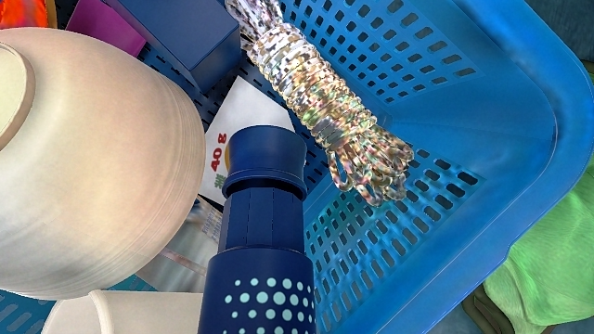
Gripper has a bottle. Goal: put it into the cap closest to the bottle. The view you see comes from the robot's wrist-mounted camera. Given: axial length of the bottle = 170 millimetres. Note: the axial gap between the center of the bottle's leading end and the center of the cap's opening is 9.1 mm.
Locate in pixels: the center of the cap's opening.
[264, 195]
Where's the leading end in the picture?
[264, 207]
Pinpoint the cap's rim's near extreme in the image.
[265, 178]
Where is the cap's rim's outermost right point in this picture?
[303, 197]
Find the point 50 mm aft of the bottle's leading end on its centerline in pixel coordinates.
[259, 309]
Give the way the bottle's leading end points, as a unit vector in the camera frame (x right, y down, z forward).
[-0.02, -0.81, 0.58]
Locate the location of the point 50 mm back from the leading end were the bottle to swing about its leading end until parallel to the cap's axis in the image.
[257, 311]
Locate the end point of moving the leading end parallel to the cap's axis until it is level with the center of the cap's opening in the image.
[265, 191]
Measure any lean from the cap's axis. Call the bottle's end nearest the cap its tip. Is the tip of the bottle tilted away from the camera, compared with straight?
Yes
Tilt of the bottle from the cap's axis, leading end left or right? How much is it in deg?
Left, 1°
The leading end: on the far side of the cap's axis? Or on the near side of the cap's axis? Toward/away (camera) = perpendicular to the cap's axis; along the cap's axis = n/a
Near side
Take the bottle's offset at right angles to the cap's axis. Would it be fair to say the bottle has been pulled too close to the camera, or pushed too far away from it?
pulled
